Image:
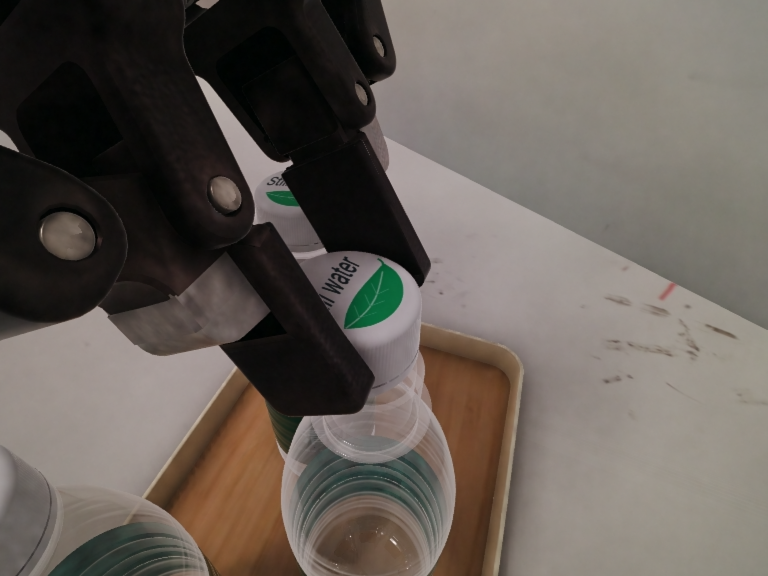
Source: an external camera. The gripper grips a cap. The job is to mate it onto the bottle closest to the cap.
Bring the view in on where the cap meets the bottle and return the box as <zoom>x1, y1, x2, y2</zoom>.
<zoom>220, 200, 520, 500</zoom>
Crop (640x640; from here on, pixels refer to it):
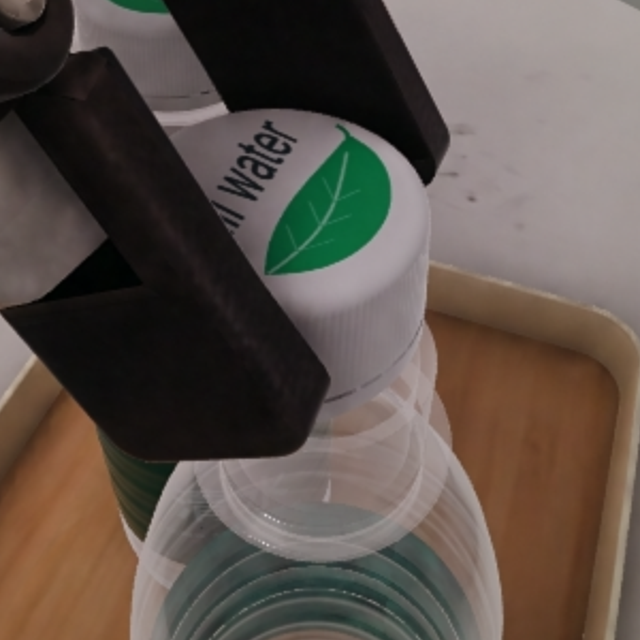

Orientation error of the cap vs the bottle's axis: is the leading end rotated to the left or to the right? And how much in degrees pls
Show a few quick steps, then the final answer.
Leading end at (275, 305)
10 mm back along its center line: (275, 239)
If it were straight, that would be at (273, 244)
The difference has a component of 1.2 px to the right
At about 9.71 px/mm, that's 1.2 / 9.71 = 0.1 mm
Its top leans asin(0.1 / 10) = 1° that way, so its leading end points to the left
=> left, 1 degree

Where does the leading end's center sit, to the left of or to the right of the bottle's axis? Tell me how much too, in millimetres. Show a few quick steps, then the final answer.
Leading end at (275, 305), bottle at (324, 352)
Gap along the axis ≈ 5.2 mm
Pushed straight on, it lands at (276, 334)
Its miss has a component of 47.8 px to the left
Scale that way ≈ 8.85 px/mm
Offset = 47.8 / 8.85 = 5.4 mm
=> left, 5.4 mm

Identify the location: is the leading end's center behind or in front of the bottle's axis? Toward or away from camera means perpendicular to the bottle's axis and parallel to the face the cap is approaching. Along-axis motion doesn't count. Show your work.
Leading end at (275, 305), bottle at (324, 352)
Gap along the axis ≈ 5.2 mm
Pushed straight on, it lands at (276, 334)
Its miss has a component of 18.2 px away from the viewer
Scale that way ≈ 7.17 px/mm
Offset = 18.2 / 7.17 = 2.5 mm
=> behind

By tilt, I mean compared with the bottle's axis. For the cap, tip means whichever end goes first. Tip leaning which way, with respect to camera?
Toward the camera.

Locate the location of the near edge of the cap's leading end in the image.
(273, 429)

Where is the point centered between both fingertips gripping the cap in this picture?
(307, 293)

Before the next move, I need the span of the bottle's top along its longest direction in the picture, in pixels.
228 px

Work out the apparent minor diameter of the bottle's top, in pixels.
186 px

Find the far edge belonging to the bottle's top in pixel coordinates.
(322, 266)

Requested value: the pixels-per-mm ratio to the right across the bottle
8.9

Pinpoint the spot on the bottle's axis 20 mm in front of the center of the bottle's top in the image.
(327, 229)

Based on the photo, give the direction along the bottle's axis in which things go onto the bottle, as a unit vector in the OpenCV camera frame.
[-0.03, 0.72, 0.69]

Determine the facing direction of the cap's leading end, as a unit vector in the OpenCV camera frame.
[-0.04, 0.76, 0.64]
